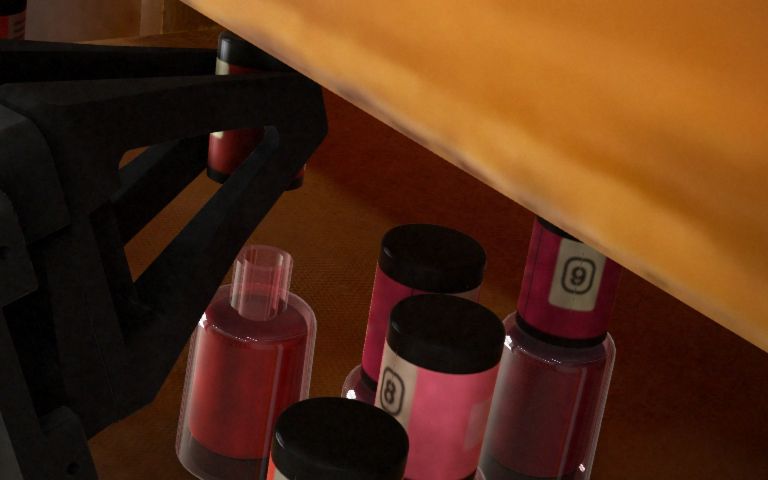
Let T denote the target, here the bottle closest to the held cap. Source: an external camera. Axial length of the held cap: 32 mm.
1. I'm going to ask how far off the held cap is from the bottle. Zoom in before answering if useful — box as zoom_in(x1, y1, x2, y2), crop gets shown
zoom_in(0, 0, 380, 380)
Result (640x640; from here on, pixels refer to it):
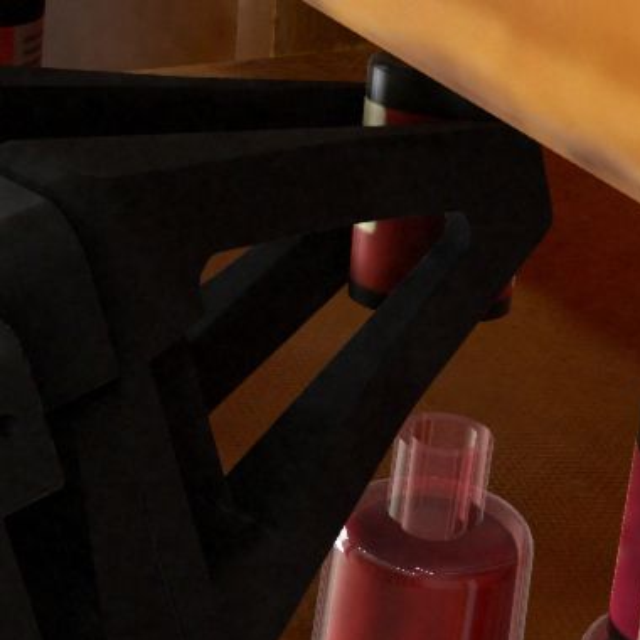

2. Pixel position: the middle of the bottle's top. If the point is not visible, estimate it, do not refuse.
[444, 434]

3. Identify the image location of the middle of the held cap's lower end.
[429, 300]

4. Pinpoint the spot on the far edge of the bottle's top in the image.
[447, 412]

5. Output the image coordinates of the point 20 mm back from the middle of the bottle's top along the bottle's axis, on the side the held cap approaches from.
[463, 296]

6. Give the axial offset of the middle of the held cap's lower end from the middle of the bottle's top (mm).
15.3

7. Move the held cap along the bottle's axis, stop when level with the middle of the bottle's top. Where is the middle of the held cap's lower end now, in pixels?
[416, 403]

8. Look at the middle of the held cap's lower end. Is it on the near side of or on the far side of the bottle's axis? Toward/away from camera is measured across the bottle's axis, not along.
far side

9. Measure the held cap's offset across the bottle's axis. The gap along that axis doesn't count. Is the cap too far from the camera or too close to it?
Too far from the camera, by 8.1 mm.

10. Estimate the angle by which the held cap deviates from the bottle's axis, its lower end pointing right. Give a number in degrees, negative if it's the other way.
1.3

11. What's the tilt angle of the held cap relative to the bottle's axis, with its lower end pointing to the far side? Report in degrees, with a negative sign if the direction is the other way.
-8.8

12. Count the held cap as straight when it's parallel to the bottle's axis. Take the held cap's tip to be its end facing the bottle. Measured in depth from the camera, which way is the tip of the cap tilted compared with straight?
Toward the camera
